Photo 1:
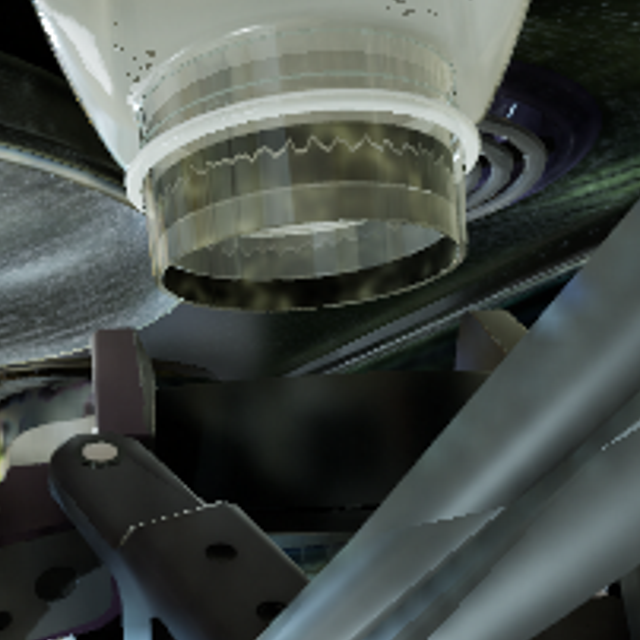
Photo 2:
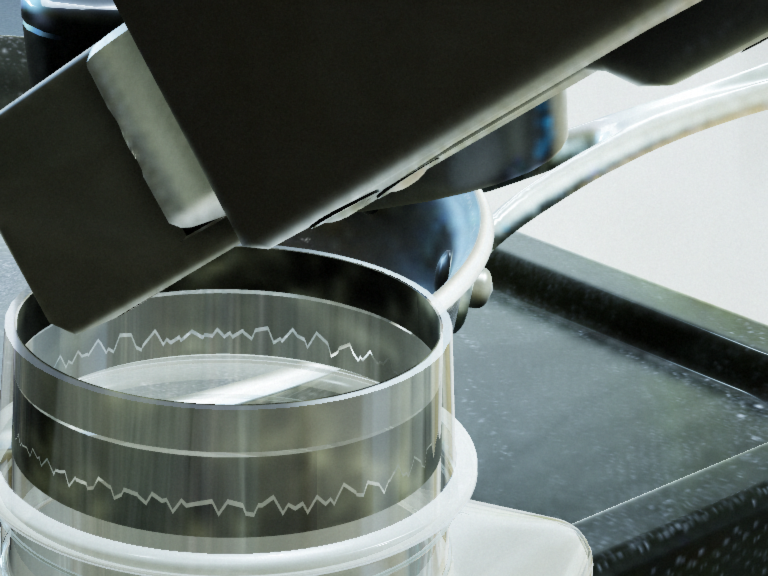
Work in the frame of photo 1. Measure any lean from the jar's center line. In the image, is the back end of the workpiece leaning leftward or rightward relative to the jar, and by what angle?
Leftward, 2°
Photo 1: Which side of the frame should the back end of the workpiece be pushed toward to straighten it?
Right
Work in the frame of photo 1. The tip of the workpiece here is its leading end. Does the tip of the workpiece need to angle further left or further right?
Further left
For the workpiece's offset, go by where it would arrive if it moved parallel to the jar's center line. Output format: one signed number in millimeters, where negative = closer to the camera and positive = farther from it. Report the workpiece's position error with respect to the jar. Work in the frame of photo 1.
-8
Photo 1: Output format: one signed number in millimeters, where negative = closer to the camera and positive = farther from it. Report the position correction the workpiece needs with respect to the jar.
8
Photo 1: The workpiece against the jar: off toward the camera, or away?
toward the camera
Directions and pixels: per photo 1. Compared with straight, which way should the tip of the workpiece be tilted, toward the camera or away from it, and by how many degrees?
Away from the camera, 7°
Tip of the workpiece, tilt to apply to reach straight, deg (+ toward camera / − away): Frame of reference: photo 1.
-7°
